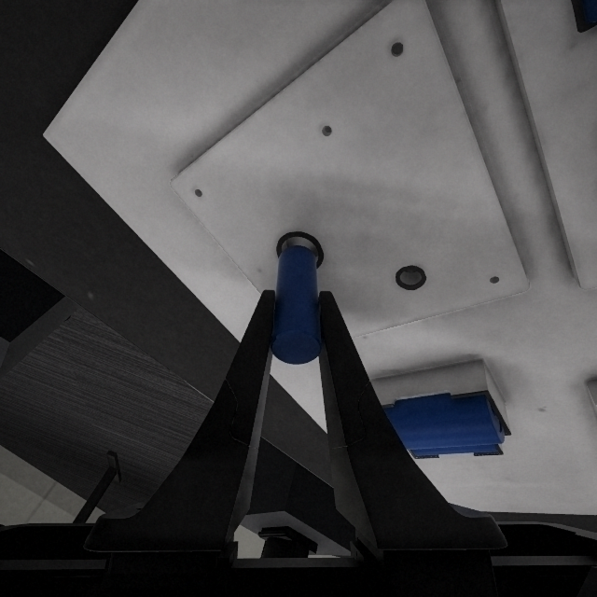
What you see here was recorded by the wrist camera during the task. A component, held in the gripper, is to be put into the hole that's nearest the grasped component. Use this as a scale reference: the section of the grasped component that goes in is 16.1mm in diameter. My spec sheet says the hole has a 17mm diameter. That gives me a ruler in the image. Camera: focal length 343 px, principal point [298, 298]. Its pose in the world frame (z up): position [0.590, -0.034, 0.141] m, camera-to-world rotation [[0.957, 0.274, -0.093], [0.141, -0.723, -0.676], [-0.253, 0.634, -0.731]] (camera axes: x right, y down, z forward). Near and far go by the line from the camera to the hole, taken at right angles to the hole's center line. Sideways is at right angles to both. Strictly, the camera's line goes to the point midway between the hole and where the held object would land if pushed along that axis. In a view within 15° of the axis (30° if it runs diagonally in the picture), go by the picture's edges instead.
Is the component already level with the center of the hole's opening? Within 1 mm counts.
No
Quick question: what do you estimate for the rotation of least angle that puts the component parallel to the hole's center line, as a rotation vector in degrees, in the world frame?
[3, -14, 0]
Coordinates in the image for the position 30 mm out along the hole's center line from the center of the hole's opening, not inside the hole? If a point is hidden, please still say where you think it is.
[280, 295]
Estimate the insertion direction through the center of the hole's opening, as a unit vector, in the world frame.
[0.00, 0.00, -1.00]
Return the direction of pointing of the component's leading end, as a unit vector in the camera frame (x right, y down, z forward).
[0.00, -0.64, 0.77]
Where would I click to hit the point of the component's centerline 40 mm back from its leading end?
[296, 327]
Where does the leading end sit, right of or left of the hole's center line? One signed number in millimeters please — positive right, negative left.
0
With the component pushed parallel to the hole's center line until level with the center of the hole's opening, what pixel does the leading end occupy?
[302, 250]
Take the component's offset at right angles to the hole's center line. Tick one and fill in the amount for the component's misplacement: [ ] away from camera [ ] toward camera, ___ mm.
Toward camera, 2 mm
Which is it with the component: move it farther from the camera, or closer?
Move it farther from the camera, 2 mm.
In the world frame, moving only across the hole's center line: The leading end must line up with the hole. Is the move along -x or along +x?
-x
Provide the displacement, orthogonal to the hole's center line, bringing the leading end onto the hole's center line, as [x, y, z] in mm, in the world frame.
[-0.9, -1.9, 0.0]
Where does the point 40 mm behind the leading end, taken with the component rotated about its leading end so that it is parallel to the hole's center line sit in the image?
[267, 325]
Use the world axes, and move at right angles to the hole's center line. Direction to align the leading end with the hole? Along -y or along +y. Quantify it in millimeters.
-y, 2 mm
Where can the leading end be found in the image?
[297, 261]
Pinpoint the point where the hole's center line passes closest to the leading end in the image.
[294, 263]
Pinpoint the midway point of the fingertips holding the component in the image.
[293, 295]
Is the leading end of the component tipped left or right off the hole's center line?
Left
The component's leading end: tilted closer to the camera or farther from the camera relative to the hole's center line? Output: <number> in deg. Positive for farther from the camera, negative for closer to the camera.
6
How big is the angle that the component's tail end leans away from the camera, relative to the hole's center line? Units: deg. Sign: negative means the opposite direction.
-6
